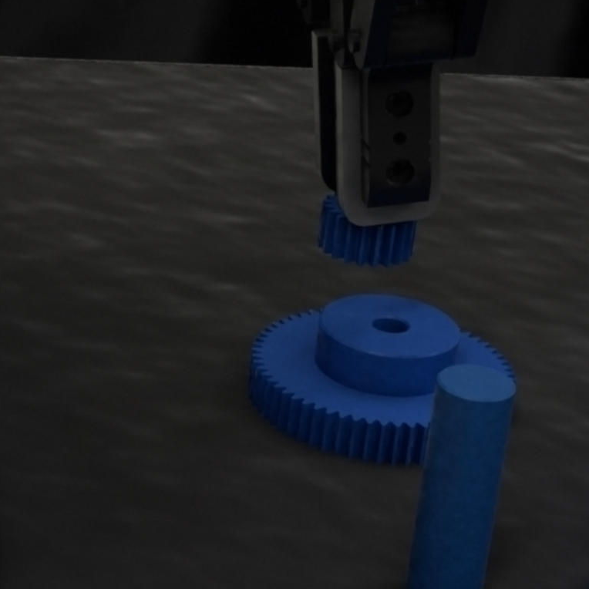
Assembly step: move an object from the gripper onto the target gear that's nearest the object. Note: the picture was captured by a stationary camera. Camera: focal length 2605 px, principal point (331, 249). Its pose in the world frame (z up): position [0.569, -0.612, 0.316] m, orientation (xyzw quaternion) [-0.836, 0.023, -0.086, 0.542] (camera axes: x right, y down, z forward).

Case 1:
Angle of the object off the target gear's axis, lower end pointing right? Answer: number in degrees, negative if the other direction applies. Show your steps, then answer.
Lower end at (364, 248)
10 mm back along its center line: (370, 208)
If it were straight, that would be at (370, 208)
The difference has a component of 0.1 px right
At about 4.41 px/mm, that's 0.1 / 4.41 = 0.0 mm
Its tail end leans asin(0.0 / 10) = 0° that way
Answer: 0
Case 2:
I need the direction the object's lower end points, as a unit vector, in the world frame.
[-0.01, -0.01, -1.00]
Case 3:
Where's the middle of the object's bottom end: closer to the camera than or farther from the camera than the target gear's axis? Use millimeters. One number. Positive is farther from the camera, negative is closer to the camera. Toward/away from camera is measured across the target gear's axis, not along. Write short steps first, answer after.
Lower end at (364, 248), target gear at (390, 324)
Gap along the axis ≈ 16.9 mm
Pushed straight on, it lands at (355, 315)
Its miss has a component of 3.9 px farther from the camera
Scale that way ≈ 1.82 px/mm
Offset = 3.9 / 1.82 = 2.1 mm
Answer: 2.1
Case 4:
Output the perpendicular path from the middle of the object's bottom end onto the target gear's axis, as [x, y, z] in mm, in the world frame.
[7.6, -3.7, 0.0]
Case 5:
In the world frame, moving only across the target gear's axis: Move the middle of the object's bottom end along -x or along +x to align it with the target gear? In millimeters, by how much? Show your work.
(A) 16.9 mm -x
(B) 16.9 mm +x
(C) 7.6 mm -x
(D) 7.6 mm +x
Move right ≈ 8.2 mm, along [0.98, -0.20, 0.00]
Move farther from the camera ≈ -2.1 mm, along [0.20, 0.98, 0.00]
x: 8.2 × 0.98 + -2.1 × 0.2 = 7.6 mm
Answer: D
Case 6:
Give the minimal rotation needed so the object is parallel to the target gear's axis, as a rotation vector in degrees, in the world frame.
[1, 0, 0]
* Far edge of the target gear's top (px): (393, 294)
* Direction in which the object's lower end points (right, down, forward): [-0.12, 0.92, 0.38]
